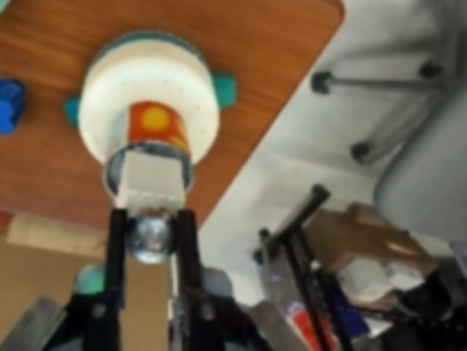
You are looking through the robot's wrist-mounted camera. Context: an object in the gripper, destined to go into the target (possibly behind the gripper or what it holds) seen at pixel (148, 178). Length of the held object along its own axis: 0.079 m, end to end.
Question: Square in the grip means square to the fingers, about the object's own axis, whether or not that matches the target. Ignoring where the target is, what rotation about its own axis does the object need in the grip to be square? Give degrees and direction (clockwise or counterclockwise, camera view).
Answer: 9.8° counterclockwise
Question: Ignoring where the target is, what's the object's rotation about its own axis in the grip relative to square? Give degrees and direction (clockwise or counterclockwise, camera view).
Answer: 9.8° clockwise
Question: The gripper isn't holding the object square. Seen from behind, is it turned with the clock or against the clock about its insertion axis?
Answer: It's turned with the clock.
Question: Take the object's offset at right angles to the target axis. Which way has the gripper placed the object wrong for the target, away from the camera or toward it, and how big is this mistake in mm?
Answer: Toward the camera, 11.7 mm.
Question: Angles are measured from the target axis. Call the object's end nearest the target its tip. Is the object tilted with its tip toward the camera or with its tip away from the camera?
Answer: It's tilted 20.6° with its tip away from the camera.
